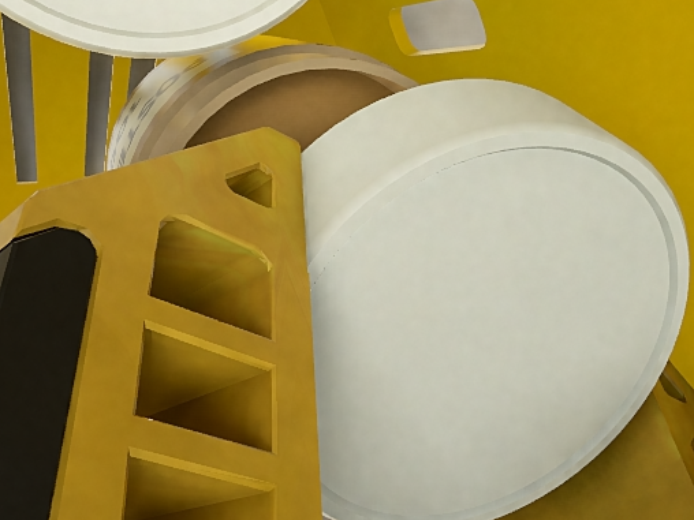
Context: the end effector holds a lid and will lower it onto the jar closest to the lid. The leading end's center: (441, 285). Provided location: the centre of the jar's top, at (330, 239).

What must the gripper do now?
Tilt the lid's rear end 13.6° up in the image, pivoting on its leading end. Move the lid 10 mm left and 4 mm up in the image. Then guide it straight on.
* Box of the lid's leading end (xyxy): [224, 79, 623, 459]
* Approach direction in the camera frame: [-0.40, -0.21, 0.89]
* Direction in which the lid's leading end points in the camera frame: [-0.42, -0.43, 0.80]
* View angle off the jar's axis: 21.3°
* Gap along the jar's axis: 15 mm
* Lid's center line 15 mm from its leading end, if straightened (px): (494, 323)
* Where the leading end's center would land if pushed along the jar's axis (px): (401, 256)
